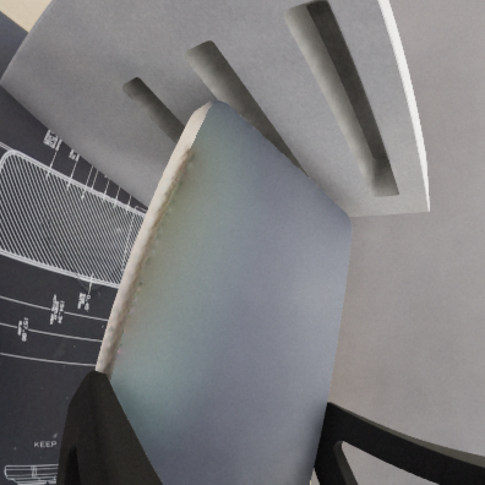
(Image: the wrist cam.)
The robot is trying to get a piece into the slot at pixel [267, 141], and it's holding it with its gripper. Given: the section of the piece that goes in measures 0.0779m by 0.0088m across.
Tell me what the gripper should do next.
Turn the piece 12.3 degrees clockwise, as seen from its rear end. Shift the piece 9.7 mm left and 7.0 mm closer to the camera. Then slide it straight in.
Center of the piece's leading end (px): (289, 169)
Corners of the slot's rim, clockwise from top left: (180, 53), (211, 39), (325, 201), (301, 203)
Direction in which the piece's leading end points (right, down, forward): [0.18, -0.84, 0.51]
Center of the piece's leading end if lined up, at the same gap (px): (264, 150)
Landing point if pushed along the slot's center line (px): (292, 160)
